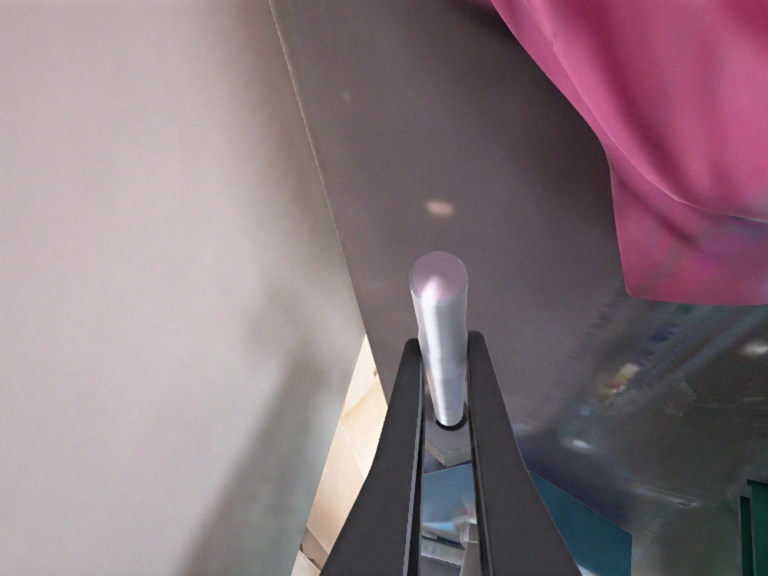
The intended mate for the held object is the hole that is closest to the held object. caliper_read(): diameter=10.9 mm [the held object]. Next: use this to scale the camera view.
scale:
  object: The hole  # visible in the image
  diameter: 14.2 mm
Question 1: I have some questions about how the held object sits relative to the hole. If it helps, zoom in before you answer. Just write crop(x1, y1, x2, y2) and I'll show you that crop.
crop(400, 370, 500, 470)
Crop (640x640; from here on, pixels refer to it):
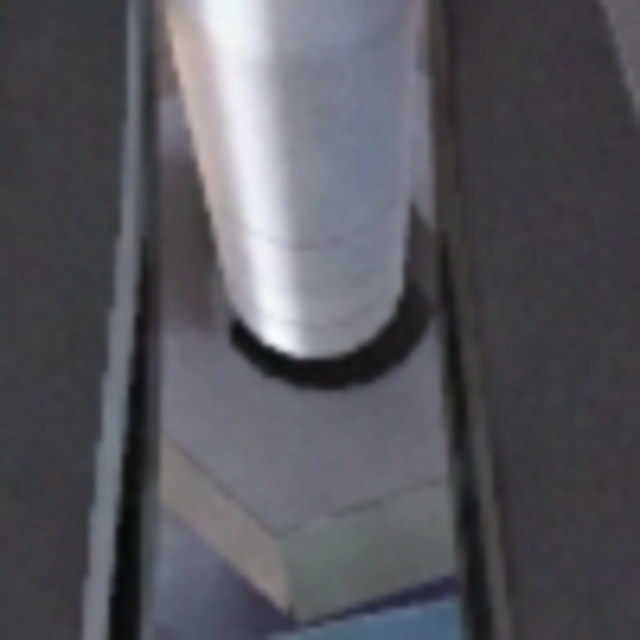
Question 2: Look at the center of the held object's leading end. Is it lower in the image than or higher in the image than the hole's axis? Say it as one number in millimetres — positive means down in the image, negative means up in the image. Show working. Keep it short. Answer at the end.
Leading end at (313, 267), hole at (323, 274)
Gap along the axis ≈ 2.2 mm
Pushed straight in, it lands at (315, 276)
Its miss has a component of 1.6 px down in the image
Scale that way ≈ 16.12 px/mm
Offset = 1.6 / 16.12 = 0.1 mm
Answer: 0.1
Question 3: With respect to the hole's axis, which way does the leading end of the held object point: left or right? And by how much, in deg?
left, 1°
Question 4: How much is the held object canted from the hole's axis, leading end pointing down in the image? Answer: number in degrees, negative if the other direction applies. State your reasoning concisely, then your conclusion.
Leading end at (313, 267)
50 mm back along its center line: (300, 100)
If it were straight, that would be at (271, 8)
The difference has a component of 91.6 px down in the image
At about 19.9 px/mm, that's 91.6 / 19.9 = 4.6 mm
Its tail end leans asin(4.6 / 50) = 5° that way, so its leading end points up in the image
Answer: -5
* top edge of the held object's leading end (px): (308, 177)
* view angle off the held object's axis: 9°
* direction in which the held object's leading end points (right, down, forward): [0.12, 0.36, 0.92]
